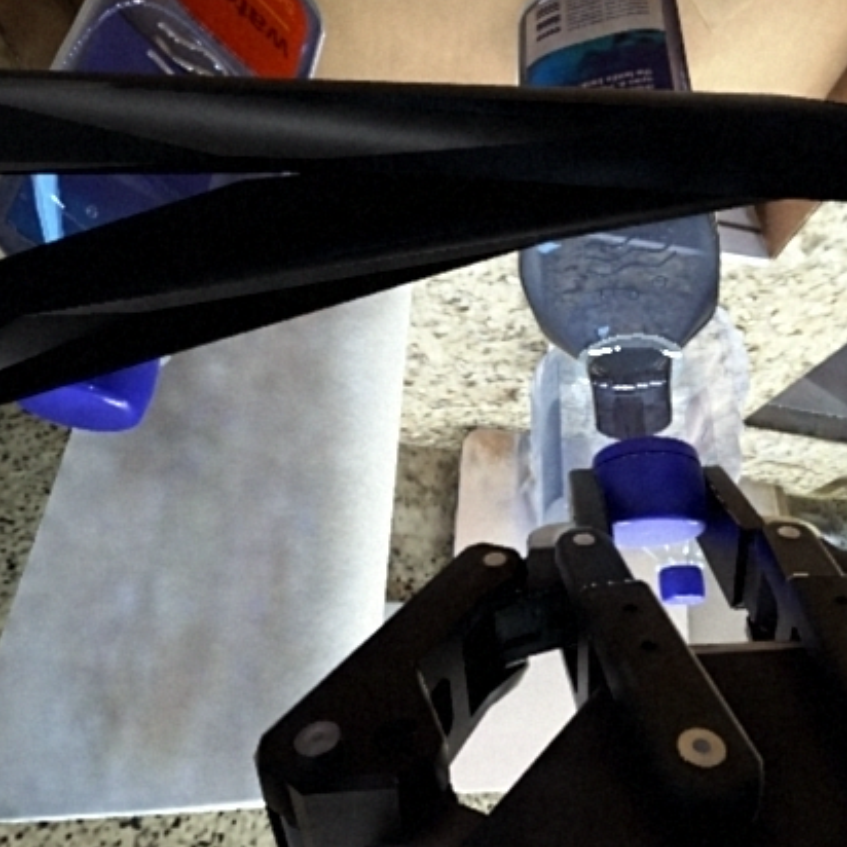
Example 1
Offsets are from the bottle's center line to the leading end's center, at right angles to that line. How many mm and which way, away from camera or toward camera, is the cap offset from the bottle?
5 mm toward the camera.
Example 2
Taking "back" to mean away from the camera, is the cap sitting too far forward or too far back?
too far forward
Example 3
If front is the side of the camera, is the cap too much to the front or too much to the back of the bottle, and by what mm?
Too much to the front, 5 mm.
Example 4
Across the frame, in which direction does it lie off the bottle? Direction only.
right
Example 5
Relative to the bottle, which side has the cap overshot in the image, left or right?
Right
